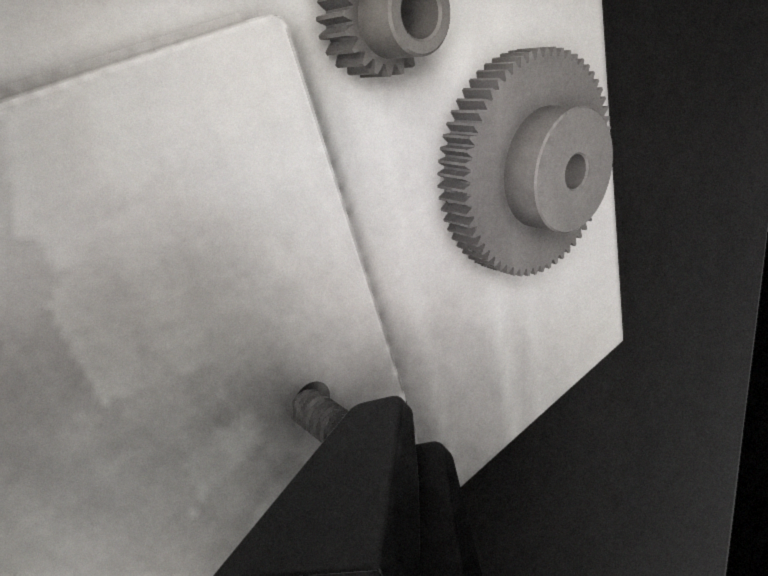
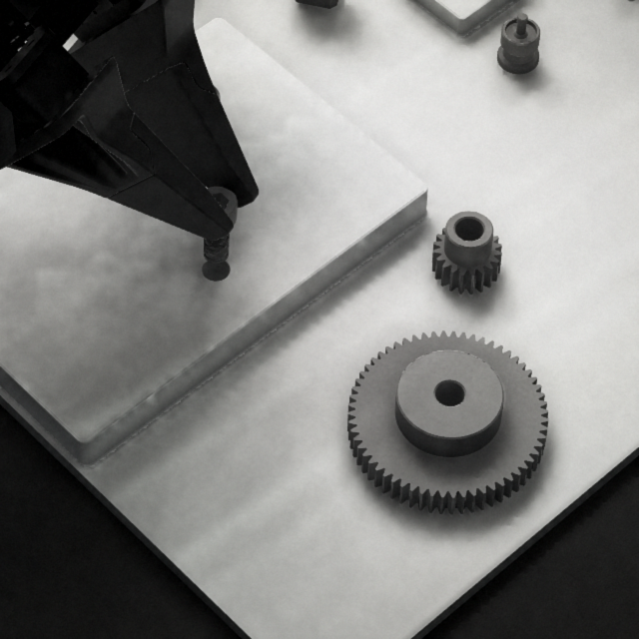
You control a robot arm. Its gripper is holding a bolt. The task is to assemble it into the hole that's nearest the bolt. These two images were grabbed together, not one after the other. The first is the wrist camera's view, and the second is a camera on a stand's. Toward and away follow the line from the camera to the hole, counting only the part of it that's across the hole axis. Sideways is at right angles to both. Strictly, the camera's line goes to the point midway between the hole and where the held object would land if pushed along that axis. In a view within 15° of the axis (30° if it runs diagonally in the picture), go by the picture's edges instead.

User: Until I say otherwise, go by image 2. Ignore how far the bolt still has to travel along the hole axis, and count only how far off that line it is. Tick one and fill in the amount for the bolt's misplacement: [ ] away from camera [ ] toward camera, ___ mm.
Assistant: Away from camera, 4 mm
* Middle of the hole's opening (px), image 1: (312, 401)
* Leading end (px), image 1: (306, 405)
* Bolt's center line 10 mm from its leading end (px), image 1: (332, 424)
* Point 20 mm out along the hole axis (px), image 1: (363, 443)
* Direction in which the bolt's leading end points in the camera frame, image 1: [-0.63, -0.23, 0.74]
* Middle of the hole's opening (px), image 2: (216, 269)
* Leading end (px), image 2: (216, 254)
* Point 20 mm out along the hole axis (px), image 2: (214, 231)
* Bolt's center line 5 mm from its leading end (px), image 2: (216, 245)
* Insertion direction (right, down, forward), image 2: [-0.01, 0.59, 0.81]
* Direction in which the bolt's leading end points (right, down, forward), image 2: [-0.04, 0.56, 0.83]
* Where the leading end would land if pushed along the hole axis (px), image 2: (216, 260)
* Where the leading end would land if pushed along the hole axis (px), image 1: (298, 399)
